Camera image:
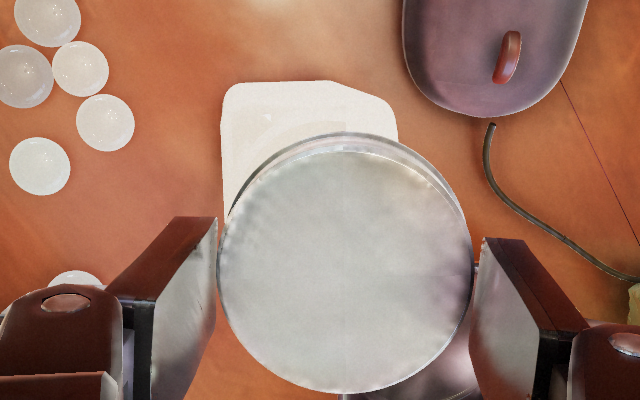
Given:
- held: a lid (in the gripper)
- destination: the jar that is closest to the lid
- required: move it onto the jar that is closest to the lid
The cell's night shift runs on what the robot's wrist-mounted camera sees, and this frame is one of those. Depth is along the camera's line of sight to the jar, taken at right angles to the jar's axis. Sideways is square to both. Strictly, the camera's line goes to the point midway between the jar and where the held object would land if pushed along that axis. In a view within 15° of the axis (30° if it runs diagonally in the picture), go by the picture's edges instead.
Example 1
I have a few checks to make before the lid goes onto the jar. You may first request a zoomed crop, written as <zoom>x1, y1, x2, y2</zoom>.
<zoom>230, 20, 610, 400</zoom>
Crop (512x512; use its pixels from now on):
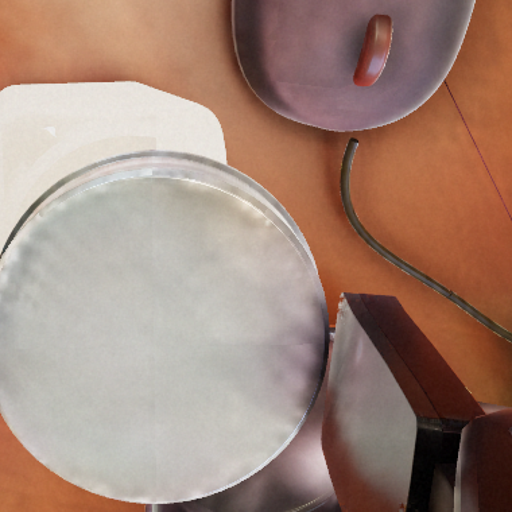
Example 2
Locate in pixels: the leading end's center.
(154, 315)
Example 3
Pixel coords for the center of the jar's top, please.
(128, 258)
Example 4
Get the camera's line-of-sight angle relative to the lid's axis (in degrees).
18
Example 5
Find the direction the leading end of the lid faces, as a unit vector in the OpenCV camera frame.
[0.04, -0.24, 0.97]
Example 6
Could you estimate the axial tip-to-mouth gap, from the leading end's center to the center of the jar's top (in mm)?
23
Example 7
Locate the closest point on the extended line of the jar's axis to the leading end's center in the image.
(154, 302)
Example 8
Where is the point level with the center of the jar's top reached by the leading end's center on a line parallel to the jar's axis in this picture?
(129, 269)
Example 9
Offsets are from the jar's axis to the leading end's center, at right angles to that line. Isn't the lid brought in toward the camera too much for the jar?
No
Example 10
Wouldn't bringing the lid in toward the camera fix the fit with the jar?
Yes
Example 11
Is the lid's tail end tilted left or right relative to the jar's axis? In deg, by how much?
9° left
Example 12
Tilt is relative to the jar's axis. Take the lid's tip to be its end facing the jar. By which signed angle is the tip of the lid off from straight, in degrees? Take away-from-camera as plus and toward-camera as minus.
+5°
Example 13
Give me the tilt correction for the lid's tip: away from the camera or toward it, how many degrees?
Toward the camera, 5°
